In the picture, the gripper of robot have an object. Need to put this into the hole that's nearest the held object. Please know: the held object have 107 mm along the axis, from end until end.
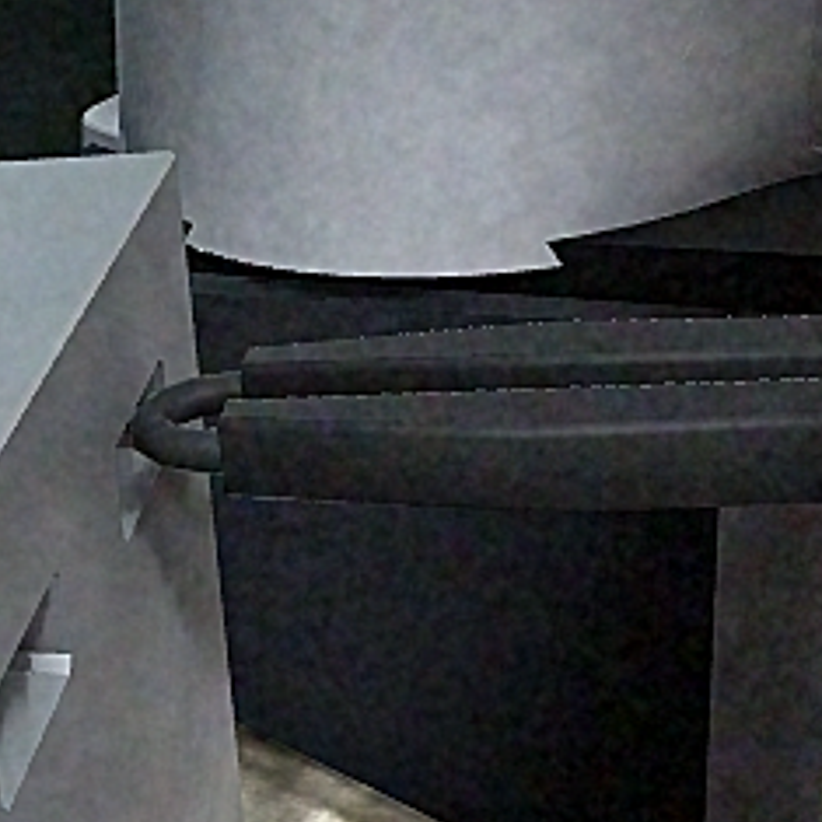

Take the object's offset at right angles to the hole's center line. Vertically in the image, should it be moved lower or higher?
Lower
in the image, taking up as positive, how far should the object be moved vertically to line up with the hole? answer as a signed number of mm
-2.4 mm
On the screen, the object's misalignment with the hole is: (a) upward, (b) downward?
(a) upward
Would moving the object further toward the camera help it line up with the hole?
No
